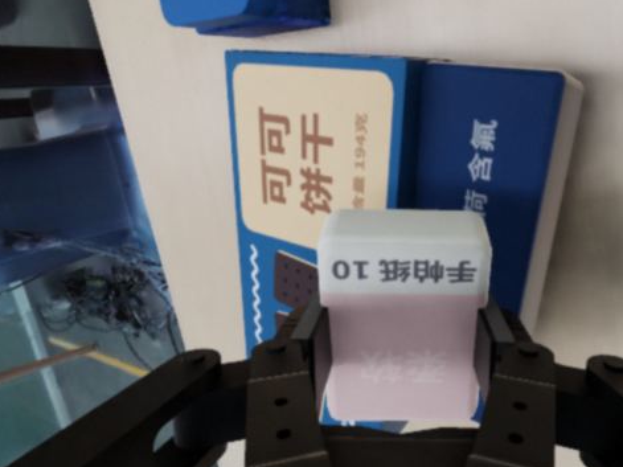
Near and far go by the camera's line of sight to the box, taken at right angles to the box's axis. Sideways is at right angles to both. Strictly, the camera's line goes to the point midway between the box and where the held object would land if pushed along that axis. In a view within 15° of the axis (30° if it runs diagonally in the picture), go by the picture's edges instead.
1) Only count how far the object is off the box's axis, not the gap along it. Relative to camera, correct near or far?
Near

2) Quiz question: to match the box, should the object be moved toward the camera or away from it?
Toward it

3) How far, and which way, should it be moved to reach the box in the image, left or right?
8.4 mm right

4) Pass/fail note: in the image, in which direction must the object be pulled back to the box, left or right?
Right

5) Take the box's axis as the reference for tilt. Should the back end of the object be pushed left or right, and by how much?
Left, 26.0°

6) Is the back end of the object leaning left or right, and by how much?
Right, 26.0°

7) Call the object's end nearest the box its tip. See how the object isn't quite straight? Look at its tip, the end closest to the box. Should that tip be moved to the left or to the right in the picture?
Right
